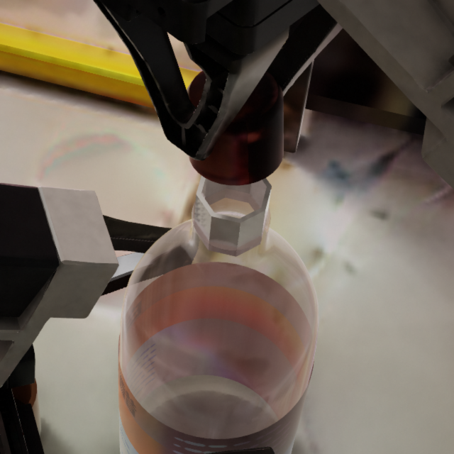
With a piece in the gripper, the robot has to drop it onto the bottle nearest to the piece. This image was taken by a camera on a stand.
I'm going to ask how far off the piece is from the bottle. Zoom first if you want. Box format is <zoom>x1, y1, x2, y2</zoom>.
<zoom>150, 30, 370, 250</zoom>
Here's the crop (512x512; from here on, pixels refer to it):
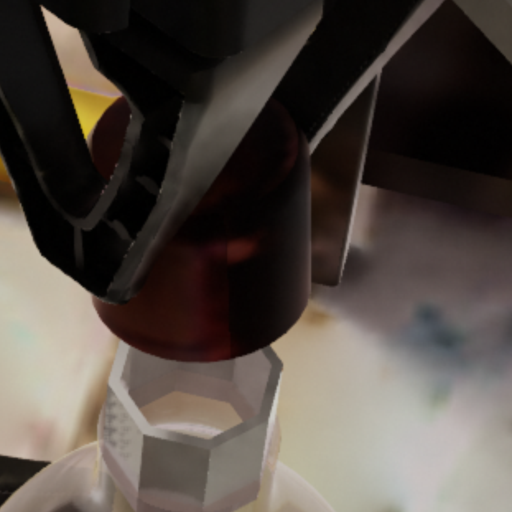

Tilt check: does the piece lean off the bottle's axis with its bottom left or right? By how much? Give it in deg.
Right, 5.7°

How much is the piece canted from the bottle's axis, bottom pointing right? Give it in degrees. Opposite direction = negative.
5.7

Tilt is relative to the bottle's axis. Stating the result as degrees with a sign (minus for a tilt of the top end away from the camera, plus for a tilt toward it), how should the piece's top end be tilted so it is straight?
+11.3°

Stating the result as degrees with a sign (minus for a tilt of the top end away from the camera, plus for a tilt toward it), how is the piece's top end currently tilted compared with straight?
-11.3°

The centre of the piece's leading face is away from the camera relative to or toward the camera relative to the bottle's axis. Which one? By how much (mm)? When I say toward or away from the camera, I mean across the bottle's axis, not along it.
Away, 4 mm
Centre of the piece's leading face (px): (200,282)
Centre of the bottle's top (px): (196,373)
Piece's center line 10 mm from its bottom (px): (198,224)
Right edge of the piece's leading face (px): (311,287)
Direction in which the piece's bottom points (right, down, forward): [0.03, 0.67, 0.74]
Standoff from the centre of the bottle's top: 15 mm
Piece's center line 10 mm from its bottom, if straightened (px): (205,237)
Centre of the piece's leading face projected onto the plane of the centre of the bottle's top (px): (193,345)
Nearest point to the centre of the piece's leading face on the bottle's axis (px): (203,311)
